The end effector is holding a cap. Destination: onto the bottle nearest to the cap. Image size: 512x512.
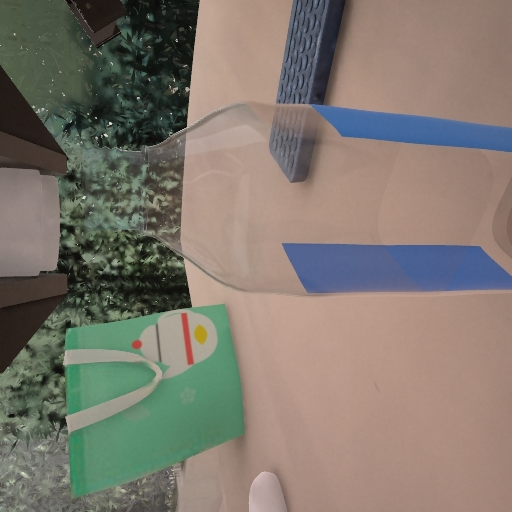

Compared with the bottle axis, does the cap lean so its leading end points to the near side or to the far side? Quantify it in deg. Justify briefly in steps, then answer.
Leading end at [54, 223]
10 mm back along its center line: [18, 222]
If it were straight, that would be at [18, 222]
The difference has a component of 1.2 px to the near side
At about 0.6 px/mm, that's 1.2 / 0.6 = 2.0 mm
Its tail end leans asin(2.0 / 10) = 12° that way, so its leading end points to the far side
Answer: 12° to the far side
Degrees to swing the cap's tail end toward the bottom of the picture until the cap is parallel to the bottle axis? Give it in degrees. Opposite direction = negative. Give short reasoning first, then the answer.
Leading end at [54, 223]
10 mm back along its center line: [18, 222]
If it were straight, that would be at [18, 222]
The difference has a component of 0.3 px toward the top of the picture
At about 3.33 px/mm, that's 0.3 / 3.33 = 0.1 mm
Its tail end leans asin(0.1 / 10) = 1° that way, so its leading end points toward the bottom of the picture
Answer: 1
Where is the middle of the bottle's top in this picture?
[90, 188]
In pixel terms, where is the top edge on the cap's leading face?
[54, 175]
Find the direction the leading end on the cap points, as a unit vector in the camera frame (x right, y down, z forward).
[0.88, 0.00, 0.47]
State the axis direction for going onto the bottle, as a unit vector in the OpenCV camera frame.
[0.96, 0.01, 0.29]
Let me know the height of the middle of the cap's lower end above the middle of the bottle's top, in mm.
10.5
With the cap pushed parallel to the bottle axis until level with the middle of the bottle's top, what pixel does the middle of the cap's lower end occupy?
[90, 224]
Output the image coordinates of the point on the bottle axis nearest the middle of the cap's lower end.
[54, 187]
